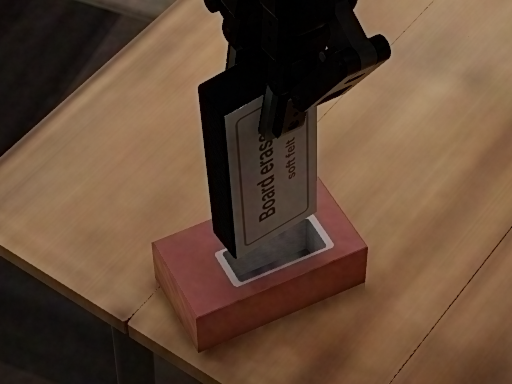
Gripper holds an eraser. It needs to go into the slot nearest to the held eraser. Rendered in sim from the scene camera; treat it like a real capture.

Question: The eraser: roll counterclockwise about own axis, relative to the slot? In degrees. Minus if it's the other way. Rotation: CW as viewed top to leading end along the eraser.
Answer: 7
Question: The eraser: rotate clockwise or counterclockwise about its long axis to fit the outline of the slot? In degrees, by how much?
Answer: clockwise, 7 degrees
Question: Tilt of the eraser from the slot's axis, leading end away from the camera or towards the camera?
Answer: away
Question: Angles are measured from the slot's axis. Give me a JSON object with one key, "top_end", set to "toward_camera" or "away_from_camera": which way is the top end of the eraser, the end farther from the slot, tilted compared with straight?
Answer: {"top_end": "toward_camera"}
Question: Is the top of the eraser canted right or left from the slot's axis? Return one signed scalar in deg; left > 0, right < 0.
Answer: 1
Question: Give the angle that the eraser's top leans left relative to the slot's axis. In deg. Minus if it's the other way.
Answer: 1
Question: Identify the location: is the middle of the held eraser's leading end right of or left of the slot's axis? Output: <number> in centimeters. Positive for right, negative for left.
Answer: -0.51
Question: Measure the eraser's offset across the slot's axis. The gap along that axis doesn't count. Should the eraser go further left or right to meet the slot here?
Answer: right
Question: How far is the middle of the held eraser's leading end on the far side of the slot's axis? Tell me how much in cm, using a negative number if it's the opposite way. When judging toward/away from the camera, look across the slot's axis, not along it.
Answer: -0.77
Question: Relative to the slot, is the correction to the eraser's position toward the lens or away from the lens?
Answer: Away from the lens
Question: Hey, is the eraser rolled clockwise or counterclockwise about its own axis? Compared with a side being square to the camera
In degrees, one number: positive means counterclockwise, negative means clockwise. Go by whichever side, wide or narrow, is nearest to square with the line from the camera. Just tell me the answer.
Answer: 32
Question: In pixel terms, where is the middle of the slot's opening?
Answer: [274, 249]
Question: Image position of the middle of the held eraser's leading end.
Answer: [265, 222]
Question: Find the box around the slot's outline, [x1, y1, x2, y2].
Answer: [221, 217, 327, 282]
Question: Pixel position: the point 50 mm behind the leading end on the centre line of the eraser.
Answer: [262, 172]
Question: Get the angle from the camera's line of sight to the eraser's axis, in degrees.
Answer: 33 degrees
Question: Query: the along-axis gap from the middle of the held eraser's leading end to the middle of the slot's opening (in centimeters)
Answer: 3.56 cm
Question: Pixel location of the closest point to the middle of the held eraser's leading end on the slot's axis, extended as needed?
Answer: [274, 211]
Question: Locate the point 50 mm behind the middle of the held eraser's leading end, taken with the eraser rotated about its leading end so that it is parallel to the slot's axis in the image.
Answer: [265, 164]
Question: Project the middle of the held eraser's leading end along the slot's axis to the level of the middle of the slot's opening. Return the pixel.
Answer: [265, 260]
